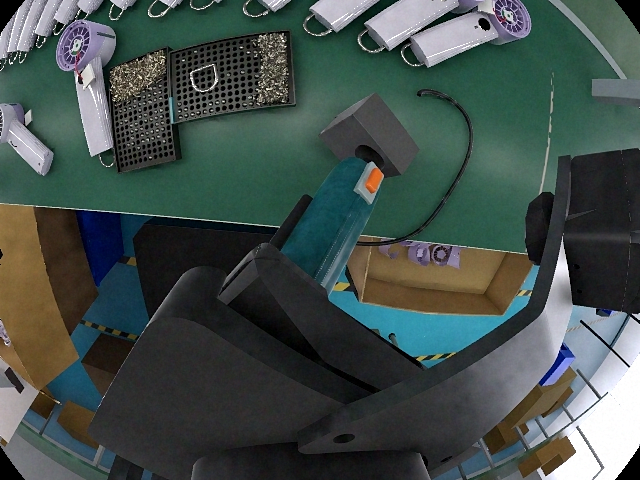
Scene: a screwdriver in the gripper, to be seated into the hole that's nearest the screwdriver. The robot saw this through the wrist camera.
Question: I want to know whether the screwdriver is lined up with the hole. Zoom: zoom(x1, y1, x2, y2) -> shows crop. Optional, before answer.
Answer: zoom(280, 120, 410, 250)
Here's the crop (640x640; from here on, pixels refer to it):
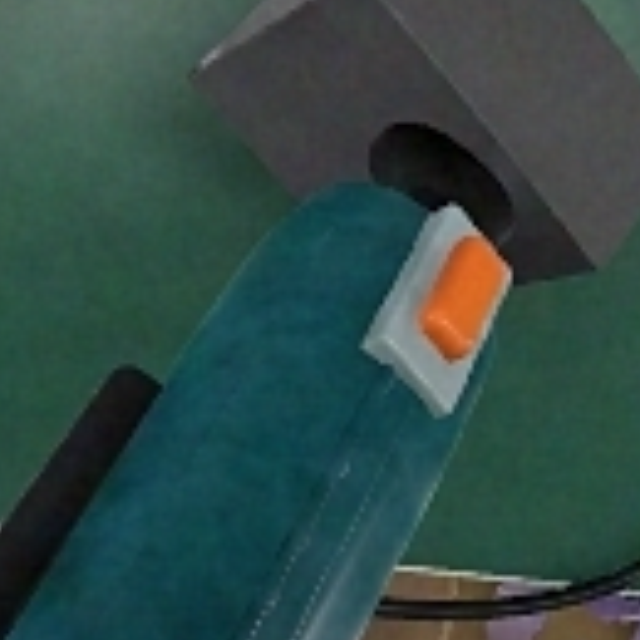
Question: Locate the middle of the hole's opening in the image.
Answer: (439, 189)
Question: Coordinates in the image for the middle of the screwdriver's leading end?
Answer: (425, 207)
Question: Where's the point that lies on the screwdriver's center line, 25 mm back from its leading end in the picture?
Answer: (375, 296)
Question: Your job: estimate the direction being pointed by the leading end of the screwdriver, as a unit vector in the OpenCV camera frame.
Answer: [0.42, -0.73, 0.53]
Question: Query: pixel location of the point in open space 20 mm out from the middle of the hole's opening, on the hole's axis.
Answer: (374, 270)
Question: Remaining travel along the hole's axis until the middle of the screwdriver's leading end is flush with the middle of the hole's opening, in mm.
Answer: 4.9 mm
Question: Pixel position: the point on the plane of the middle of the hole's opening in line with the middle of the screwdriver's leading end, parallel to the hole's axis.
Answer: (440, 188)
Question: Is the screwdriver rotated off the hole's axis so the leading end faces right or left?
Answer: left
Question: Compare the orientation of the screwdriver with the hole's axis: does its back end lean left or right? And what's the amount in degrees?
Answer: 6° right
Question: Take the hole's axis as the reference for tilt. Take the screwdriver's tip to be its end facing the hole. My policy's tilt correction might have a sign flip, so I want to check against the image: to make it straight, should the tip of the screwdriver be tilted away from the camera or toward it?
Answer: The tip should be tilted toward the camera.
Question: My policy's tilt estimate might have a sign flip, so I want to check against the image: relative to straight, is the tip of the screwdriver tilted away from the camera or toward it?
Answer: The tip is tilted away from the camera.
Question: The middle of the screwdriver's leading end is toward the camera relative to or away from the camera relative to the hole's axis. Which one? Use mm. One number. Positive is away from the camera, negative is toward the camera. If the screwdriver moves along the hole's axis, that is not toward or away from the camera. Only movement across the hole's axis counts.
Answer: -0.5
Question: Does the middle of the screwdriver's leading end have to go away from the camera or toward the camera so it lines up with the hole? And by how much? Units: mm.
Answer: 0.5 mm away
